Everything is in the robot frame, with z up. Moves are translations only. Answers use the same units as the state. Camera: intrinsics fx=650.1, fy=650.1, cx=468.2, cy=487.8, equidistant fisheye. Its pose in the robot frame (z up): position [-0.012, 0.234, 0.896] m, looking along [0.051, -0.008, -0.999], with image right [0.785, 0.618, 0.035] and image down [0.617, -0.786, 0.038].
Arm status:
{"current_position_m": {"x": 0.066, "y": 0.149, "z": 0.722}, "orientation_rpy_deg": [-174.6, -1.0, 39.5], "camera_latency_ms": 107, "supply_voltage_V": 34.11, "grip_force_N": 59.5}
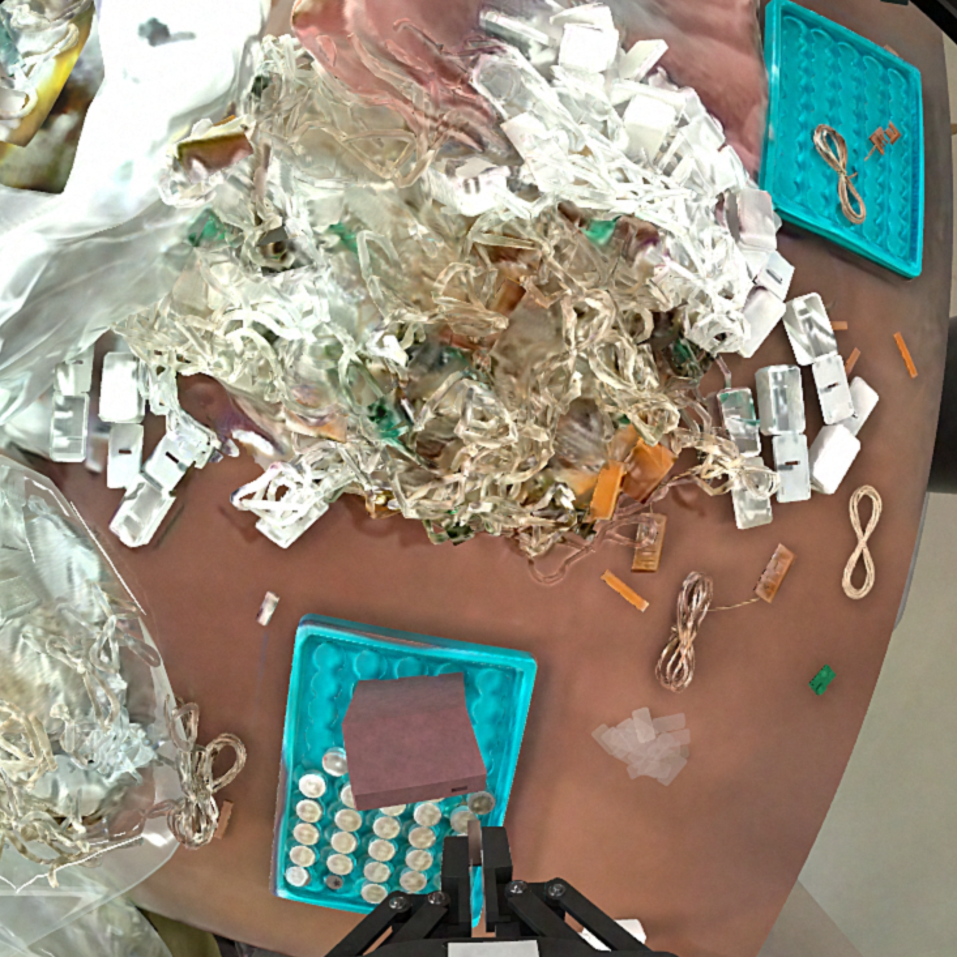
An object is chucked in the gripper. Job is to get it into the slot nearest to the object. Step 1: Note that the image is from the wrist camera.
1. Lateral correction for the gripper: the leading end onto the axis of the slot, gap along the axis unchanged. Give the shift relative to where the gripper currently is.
{"x": -0.011, "y": 0.008, "z": 0.008}

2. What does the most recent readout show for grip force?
59.5 N
